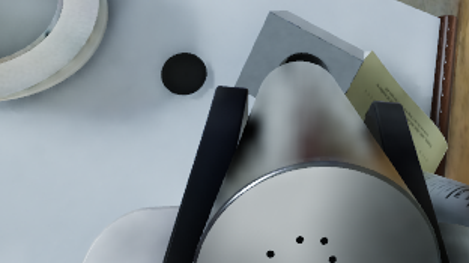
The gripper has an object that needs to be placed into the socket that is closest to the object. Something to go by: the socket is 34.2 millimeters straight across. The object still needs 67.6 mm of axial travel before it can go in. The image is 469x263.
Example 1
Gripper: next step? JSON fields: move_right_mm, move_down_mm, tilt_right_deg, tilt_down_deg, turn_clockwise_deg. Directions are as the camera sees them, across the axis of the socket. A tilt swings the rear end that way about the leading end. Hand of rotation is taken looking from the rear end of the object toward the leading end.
{"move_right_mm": -12.6, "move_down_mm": 8.2, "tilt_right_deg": -14, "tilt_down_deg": 1, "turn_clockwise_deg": 0}

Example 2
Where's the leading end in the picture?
(299, 103)

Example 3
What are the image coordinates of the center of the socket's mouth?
(302, 81)

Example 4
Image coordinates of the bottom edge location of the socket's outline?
(303, 108)

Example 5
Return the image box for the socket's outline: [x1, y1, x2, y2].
[275, 52, 331, 108]

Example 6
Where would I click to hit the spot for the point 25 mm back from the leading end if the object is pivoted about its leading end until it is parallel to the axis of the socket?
(281, 128)

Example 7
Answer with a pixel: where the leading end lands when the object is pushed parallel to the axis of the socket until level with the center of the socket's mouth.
(323, 68)
